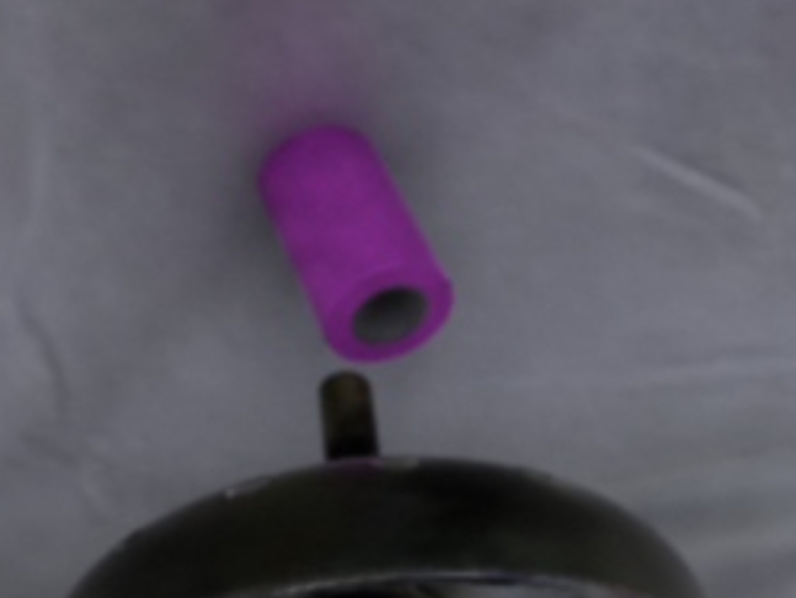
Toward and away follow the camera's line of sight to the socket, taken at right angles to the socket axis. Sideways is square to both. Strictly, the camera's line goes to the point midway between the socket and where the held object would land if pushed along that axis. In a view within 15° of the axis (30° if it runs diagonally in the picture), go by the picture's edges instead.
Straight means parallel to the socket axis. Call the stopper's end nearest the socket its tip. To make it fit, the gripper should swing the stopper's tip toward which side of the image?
Left
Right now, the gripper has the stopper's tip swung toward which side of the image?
Right
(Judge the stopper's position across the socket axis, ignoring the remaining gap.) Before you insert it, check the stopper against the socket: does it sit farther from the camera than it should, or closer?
Farther
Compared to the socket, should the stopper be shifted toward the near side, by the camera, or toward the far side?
Toward the near side, 3.3 mm.
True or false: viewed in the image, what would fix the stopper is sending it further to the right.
True
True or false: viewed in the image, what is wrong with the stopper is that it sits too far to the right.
False
